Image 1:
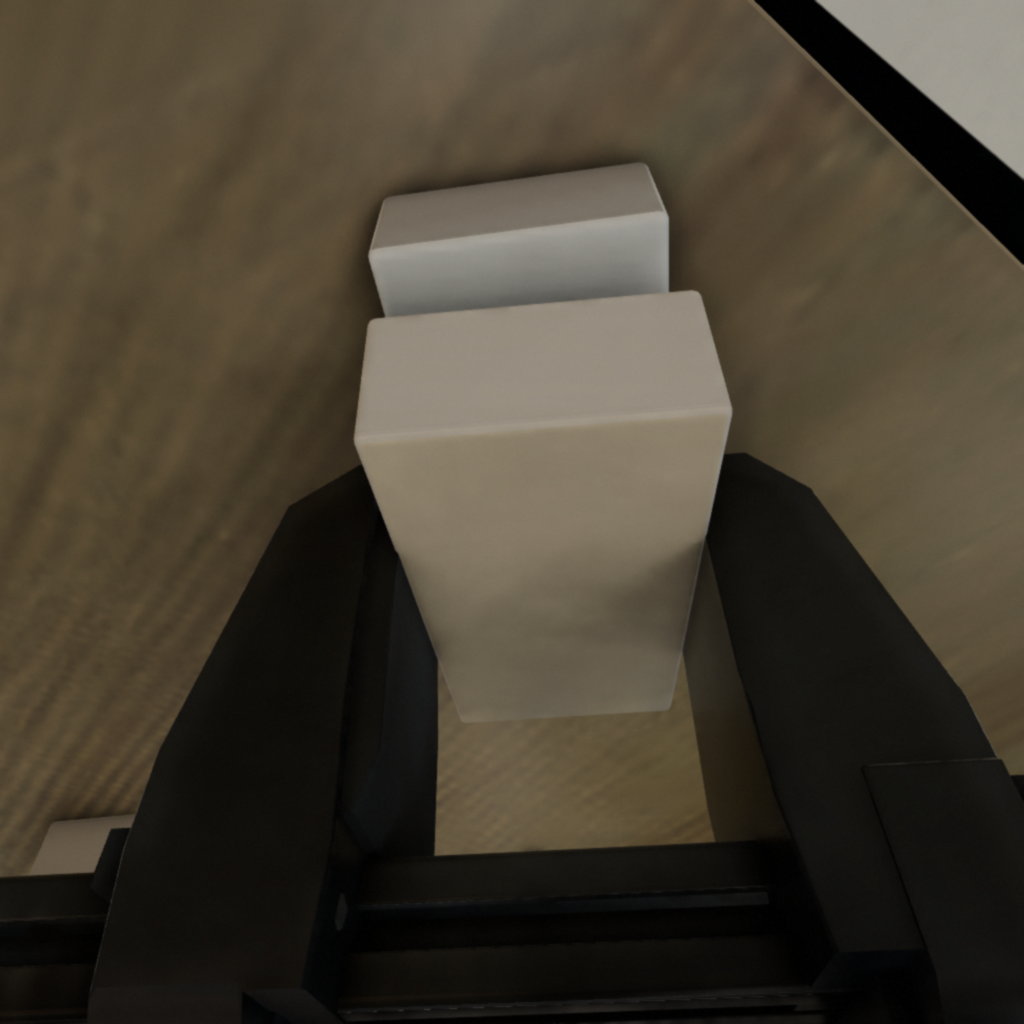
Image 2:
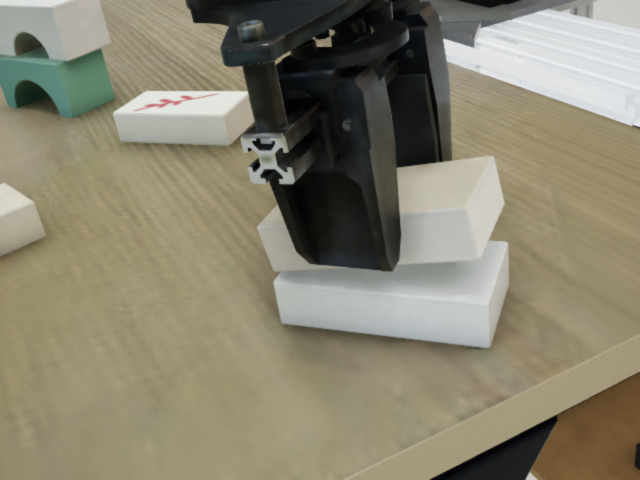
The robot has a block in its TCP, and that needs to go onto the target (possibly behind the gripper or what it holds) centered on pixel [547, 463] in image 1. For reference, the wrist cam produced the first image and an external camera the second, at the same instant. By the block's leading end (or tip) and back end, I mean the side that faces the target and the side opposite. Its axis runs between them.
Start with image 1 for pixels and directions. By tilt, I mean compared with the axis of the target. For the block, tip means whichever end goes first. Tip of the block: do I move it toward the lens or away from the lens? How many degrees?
Away from the lens, 11°
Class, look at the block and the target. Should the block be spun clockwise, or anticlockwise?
anticlockwise
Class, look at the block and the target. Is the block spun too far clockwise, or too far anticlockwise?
clockwise
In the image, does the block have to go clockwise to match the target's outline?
No.
